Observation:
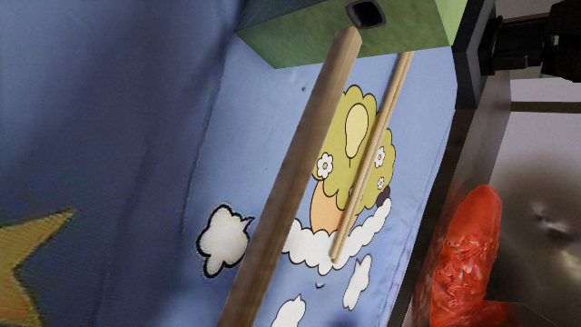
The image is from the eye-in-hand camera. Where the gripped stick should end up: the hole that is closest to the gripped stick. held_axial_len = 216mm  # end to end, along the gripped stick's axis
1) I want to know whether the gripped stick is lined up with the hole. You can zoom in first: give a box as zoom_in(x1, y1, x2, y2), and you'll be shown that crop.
zoom_in(280, 0, 410, 130)
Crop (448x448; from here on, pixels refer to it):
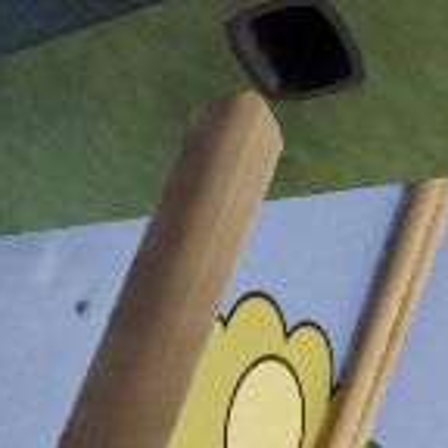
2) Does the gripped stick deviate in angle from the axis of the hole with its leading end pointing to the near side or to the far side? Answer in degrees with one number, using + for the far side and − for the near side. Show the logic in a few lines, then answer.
Leading end at (242, 118)
20 mm back along its center line: (160, 324)
If it were straight, that would be at (154, 336)
The difference has a component of 11.5 px to the near side
At about 5.58 px/mm, that's 11.5 / 5.58 = 2.1 mm
Its tail end leans asin(2.1 / 20) = 6° that way, so its leading end points to the far side
Answer: 6
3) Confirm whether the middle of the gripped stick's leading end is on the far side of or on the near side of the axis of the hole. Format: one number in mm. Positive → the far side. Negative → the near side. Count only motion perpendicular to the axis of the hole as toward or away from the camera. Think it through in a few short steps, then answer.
Leading end at (242, 118), hole at (294, 52)
Gap along the axis ≈ 9.9 mm
Pushed straight in, it lands at (282, 17)
Its miss has a component of 28.8 px to the near side
Scale that way ≈ 9.14 px/mm
Offset = 28.8 / 9.14 = 3.2 mm
Answer: -3.2
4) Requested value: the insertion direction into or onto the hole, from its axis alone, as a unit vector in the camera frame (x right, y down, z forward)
[0.37, -0.92, 0.15]
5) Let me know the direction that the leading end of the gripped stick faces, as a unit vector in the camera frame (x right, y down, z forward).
[0.36, -0.90, 0.25]
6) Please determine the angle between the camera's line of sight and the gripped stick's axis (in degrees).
48
